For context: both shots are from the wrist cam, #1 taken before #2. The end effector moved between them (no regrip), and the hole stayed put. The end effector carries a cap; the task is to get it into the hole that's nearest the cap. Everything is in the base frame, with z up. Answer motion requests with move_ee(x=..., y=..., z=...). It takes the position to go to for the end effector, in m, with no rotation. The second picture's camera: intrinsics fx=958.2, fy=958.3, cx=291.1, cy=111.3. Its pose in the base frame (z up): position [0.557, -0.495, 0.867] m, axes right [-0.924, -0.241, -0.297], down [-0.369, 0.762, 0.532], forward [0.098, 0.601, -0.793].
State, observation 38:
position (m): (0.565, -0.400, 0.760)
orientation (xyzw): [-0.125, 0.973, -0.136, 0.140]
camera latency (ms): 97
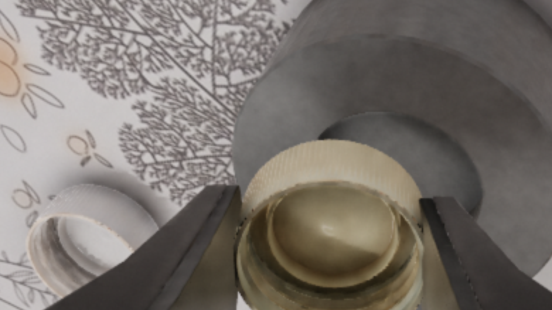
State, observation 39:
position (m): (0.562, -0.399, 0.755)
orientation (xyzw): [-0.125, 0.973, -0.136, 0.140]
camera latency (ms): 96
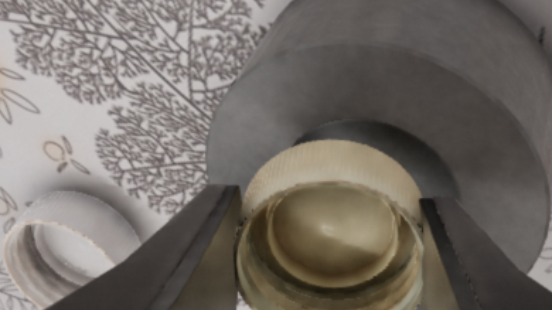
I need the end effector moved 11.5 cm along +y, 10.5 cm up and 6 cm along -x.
move_ee(x=0.502, y=-0.284, z=0.860)

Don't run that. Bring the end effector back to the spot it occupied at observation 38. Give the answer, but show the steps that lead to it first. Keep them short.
Now at (0.562, -0.399, 0.755)
Move by (0.003, -0.001, 0.005)
x: 0.562 + 0.003 = 0.565
y: -0.399 - 0.001 = -0.400
z: 0.755 + 0.005 = 0.760
Final answer: move_ee(x=0.565, y=-0.400, z=0.760)
